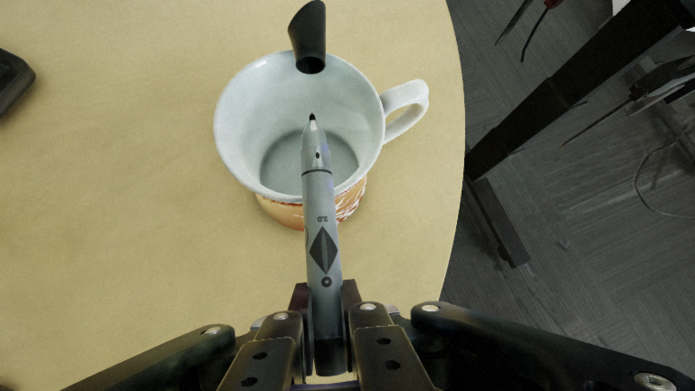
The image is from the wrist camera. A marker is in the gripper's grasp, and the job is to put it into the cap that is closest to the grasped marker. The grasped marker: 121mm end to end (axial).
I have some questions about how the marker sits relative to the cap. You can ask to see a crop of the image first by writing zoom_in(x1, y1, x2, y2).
zoom_in(240, 30, 390, 180)
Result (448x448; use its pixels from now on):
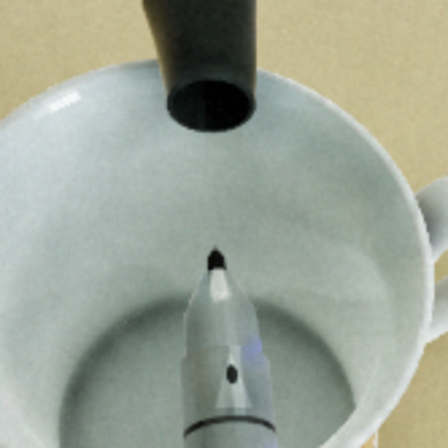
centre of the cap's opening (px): (211, 105)
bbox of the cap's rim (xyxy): [171, 79, 250, 129]
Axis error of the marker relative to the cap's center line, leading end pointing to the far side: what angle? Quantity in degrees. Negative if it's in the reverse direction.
5
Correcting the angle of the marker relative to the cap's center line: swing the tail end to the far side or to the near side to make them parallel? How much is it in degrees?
far side, 5 degrees
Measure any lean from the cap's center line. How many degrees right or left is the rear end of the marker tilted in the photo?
3° right.
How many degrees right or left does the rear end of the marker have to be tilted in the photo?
3° left.
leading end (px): (214, 244)
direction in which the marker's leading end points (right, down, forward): [-0.10, -0.94, 0.34]
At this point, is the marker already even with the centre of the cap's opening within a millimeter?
no
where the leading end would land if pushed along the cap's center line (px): (212, 115)
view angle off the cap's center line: 52 degrees
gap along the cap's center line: 26 mm
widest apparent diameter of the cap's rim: 78 px
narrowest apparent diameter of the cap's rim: 50 px
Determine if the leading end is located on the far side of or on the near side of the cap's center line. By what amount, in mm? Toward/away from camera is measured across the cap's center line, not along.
far side, 3 mm
